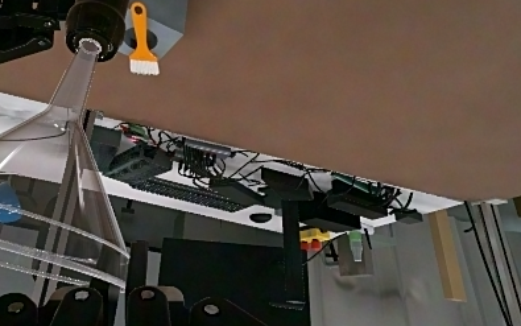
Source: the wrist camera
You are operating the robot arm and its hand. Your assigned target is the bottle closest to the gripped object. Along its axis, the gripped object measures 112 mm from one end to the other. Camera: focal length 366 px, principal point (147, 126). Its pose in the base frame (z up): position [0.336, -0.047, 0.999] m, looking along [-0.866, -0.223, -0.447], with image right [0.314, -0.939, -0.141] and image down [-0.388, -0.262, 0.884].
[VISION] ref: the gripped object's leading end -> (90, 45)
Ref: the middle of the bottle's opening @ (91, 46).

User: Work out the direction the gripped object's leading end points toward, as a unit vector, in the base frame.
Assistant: [0.00, -0.09, -1.00]
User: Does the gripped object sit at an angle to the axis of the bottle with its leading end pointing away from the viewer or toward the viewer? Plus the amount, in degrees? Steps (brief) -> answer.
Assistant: Leading end at (90, 45)
50 mm back along its center line: (59, 126)
If it were straight, that would be at (68, 128)
The difference has a component of 0.1 px toward the viewer
At about 0.86 px/mm, that's 0.1 / 0.86 = 0.1 mm
Its rear end leans asin(0.1 / 50) = 0° that way
So: 0 degrees
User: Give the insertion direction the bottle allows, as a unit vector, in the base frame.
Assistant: [0.00, 0.00, -1.00]
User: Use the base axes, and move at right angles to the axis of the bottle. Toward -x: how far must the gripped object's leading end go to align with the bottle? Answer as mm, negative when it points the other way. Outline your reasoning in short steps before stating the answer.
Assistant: Move to the right ≈ 0.3 mm, along [0.02, -1.00, 0.00]
Move away from the viewer ≈ 3.0 mm, along [-1.00, -0.02, 0.00]
x: 0.3 × 0.02 + 3.0 × -1.0 = -3.0 mm
So: 3.0
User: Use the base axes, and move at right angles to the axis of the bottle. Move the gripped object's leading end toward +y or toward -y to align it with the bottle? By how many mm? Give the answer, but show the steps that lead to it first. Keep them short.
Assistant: Move to the right ≈ 0.3 mm, along [0.02, -1.00, 0.00]
Move away from the viewer ≈ 3.0 mm, along [-1.00, -0.02, 0.00]
y: 0.3 × -1.0 + 3.0 × -0.02 = -0.4 mm
So: -y, 0.4 mm
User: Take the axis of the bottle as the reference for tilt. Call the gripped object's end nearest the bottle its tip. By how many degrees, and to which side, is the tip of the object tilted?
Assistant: 5° to the right
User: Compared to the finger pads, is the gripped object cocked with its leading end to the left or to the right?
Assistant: right
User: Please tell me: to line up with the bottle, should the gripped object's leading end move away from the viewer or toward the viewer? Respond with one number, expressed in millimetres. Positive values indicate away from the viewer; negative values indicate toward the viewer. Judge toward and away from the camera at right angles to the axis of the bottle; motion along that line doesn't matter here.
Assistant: 3.0
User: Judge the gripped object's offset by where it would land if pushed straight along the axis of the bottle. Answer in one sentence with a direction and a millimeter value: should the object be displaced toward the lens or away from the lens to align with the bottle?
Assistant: It should be displaced 3.0 mm away from the lens.
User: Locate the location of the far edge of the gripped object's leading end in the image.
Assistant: (88, 52)
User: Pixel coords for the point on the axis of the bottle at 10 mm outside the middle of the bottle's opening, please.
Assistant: (87, 61)
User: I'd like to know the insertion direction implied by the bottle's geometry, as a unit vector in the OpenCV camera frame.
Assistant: [0.14, -0.88, 0.45]
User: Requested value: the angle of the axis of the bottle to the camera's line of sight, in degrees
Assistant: 53 degrees
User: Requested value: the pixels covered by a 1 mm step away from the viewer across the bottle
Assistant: 1.1
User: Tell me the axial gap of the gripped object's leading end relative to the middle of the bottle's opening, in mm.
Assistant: 1.7 mm
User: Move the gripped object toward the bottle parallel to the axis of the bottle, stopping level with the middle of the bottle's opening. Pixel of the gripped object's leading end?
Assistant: (91, 42)
